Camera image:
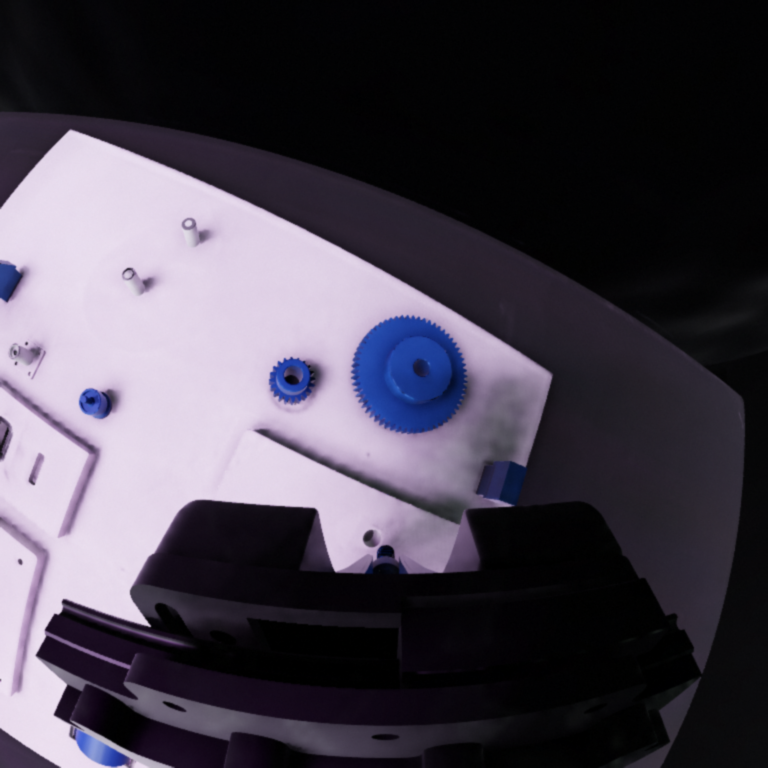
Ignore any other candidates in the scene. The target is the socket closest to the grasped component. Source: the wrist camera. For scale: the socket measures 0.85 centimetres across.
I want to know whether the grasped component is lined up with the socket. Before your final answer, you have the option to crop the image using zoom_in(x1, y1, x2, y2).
zoom_in(330, 510, 430, 610)
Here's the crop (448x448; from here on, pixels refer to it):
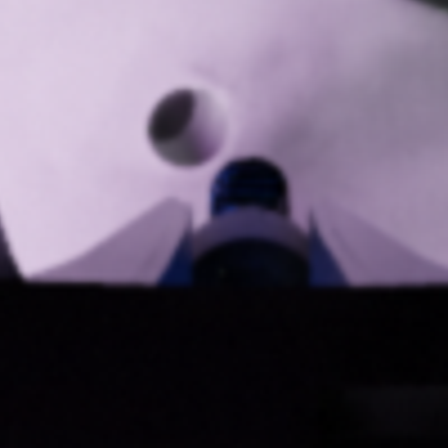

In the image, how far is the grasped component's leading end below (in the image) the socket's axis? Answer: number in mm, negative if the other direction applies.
5.3

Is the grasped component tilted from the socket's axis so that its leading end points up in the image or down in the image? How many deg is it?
up, 8°

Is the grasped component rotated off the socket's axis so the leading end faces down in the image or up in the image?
up

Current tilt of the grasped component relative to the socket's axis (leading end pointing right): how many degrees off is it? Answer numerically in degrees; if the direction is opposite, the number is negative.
17

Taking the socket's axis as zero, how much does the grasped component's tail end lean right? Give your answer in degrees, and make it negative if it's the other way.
-17
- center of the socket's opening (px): (189, 127)
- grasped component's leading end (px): (249, 190)
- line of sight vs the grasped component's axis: 21°
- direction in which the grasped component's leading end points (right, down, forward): [0.00, 0.06, 1.00]
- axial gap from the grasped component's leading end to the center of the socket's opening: 8.8 mm
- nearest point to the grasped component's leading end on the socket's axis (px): (212, 143)
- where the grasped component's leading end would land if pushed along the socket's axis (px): (225, 172)
